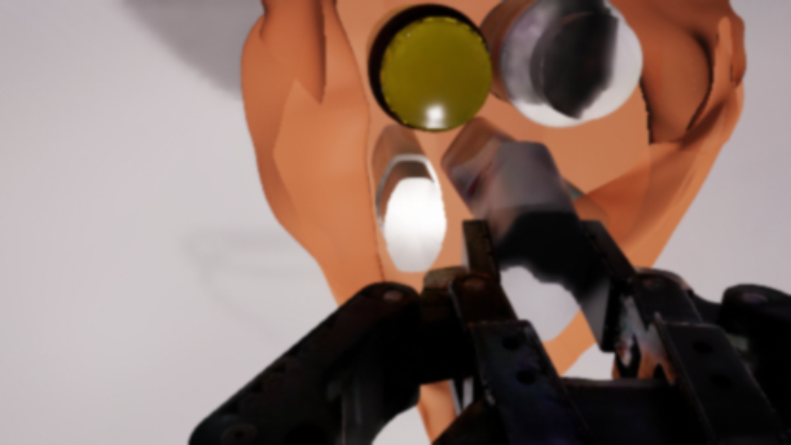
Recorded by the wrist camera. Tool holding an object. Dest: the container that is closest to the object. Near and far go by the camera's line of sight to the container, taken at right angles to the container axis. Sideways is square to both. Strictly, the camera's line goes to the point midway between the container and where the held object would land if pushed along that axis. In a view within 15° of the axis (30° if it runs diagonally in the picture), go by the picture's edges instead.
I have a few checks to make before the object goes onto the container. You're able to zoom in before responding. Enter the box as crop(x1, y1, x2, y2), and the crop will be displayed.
crop(350, 10, 670, 330)
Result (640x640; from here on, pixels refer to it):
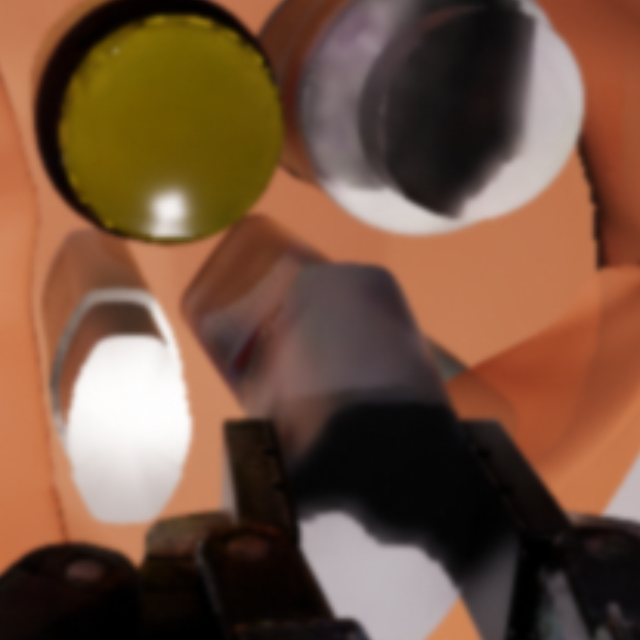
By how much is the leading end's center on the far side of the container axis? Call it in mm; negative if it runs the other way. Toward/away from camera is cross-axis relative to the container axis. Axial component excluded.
-3
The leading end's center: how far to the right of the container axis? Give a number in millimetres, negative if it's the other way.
37
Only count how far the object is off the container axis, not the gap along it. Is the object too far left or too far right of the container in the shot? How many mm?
Right, 37 mm
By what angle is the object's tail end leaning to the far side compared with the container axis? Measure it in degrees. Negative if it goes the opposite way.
6
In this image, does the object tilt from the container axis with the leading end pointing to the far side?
No
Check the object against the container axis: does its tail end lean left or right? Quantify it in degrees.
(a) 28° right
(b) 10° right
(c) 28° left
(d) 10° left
d
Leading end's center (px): [331, 387]
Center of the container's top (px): [129, 433]
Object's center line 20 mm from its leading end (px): [348, 448]
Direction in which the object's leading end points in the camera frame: [0.04, -0.51, 0.86]
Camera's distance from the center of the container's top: 23.0 cm
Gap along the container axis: 31 mm
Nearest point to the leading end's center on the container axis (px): [144, 495]
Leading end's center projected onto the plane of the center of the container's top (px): [291, 337]
